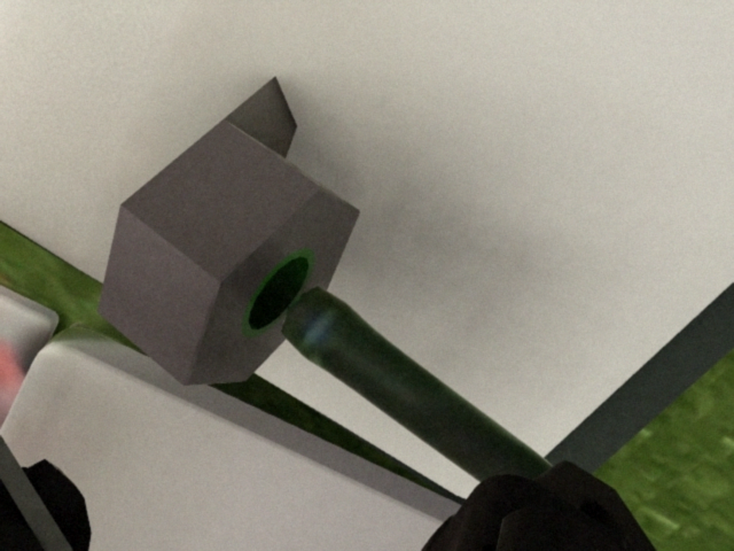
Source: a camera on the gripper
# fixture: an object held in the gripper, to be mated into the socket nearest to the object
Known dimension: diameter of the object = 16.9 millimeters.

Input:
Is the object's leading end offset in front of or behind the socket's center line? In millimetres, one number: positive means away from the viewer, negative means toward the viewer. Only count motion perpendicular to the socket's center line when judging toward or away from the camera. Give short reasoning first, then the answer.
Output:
Leading end at (295, 307), socket at (279, 293)
Gap along the axis ≈ 2.8 mm
Pushed straight in, it lands at (287, 301)
Its miss has a component of 11.1 px away from the viewer
Scale that way ≈ 1.4 px/mm
Offset = 11.1 / 1.4 = 7.9 mm
Final answer: 7.9
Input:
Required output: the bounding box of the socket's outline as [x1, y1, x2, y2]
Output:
[249, 257, 308, 329]
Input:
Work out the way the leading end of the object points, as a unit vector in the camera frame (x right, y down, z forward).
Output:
[-0.78, -0.56, 0.27]
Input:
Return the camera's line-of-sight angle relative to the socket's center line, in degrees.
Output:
69°
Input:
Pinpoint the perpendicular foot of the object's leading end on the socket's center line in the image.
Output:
(287, 300)
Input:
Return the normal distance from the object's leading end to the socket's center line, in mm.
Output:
7.9 mm
